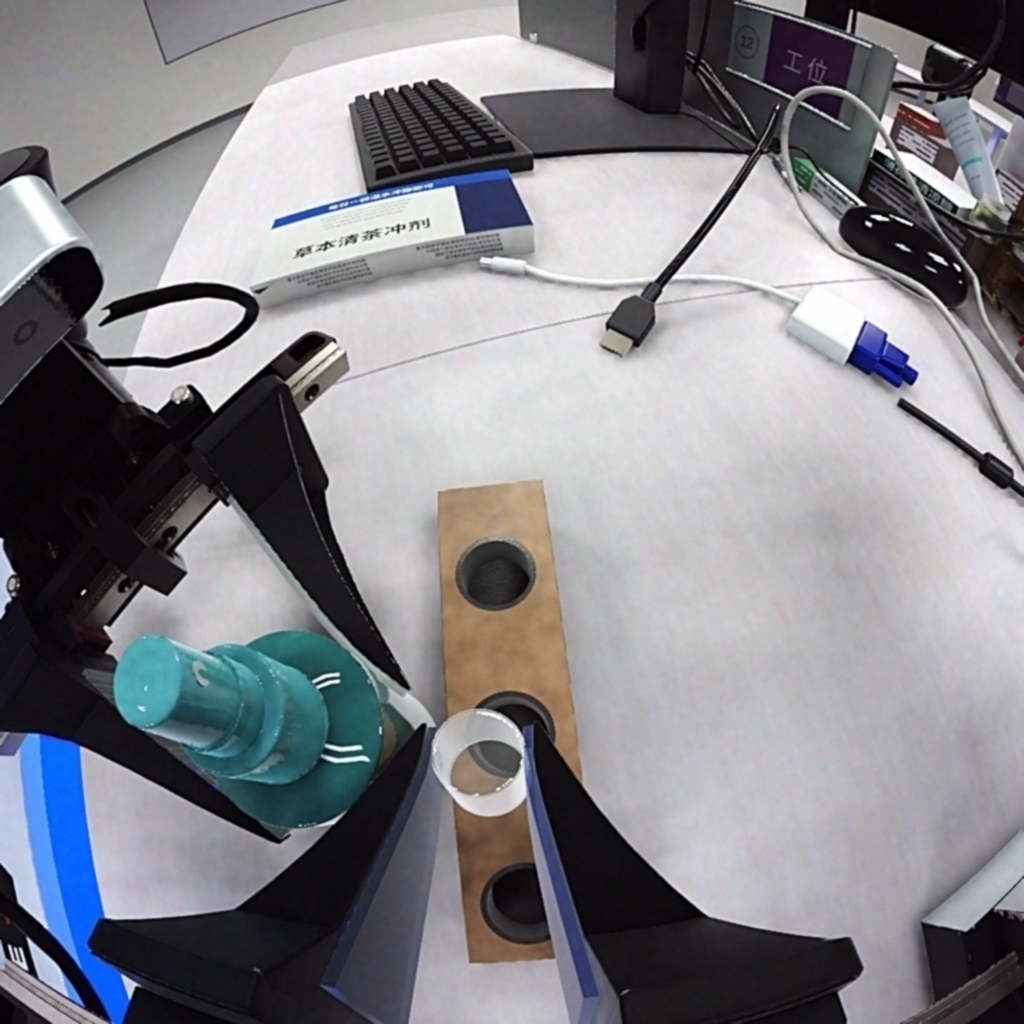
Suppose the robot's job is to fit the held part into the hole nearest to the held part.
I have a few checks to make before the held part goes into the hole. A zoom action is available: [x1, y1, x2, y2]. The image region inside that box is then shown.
[380, 650, 680, 950]
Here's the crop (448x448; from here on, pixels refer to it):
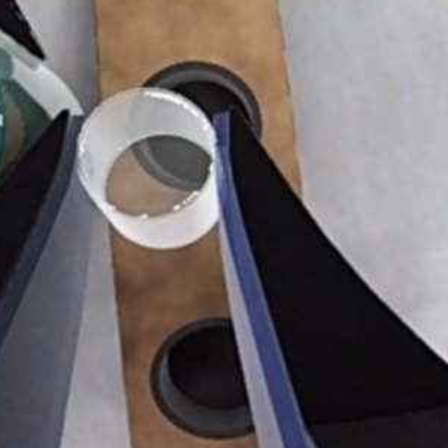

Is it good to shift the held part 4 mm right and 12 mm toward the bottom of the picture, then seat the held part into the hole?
No. That move goes the wrong way. Tilt the held part's back end 12° toward the bottom of the picture, pivoting on its leading end. Move the held part 4 mm right and 12 mm toward the top of the picture. Then guide it straight in.

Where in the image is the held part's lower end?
(163, 188)

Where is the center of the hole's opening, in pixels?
(194, 126)

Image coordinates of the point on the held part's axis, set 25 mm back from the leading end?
(145, 152)

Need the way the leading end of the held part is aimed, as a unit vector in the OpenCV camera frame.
[0.06, 0.66, 0.75]

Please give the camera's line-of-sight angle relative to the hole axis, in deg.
6°

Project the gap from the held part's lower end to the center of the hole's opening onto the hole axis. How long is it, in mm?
Unclear from nearly end-on: about 8 to 24 mm. A side view would help.

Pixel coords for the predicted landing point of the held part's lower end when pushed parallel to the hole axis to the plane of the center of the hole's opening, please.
(172, 187)

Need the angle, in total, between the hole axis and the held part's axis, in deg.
12°
